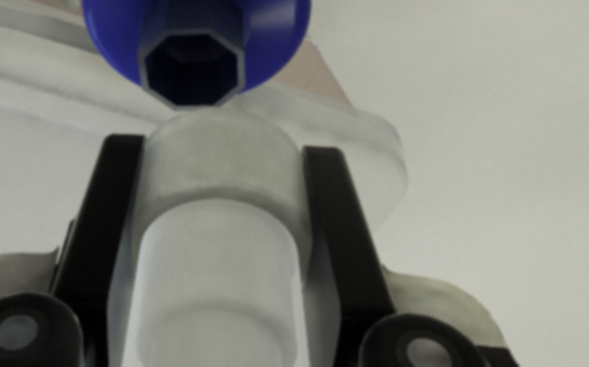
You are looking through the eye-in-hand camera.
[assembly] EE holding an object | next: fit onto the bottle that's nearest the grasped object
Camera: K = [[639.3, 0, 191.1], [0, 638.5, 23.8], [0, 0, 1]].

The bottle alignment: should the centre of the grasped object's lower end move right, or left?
Left
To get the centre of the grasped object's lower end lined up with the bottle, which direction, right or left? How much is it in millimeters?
6 mm left
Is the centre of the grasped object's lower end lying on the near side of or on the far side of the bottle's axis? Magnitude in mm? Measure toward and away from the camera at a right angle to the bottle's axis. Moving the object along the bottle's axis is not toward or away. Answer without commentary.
2 mm to the far side
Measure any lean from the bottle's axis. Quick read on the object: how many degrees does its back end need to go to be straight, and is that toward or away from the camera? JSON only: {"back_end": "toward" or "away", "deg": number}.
{"back_end": "away", "deg": 7}
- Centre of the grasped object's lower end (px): [220, 175]
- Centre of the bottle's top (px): [191, 71]
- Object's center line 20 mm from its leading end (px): [217, 274]
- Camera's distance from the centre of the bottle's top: 12.5 cm
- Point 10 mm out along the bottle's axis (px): [189, 106]
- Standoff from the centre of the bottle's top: 25 mm
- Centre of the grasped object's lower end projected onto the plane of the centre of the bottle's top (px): [220, 79]
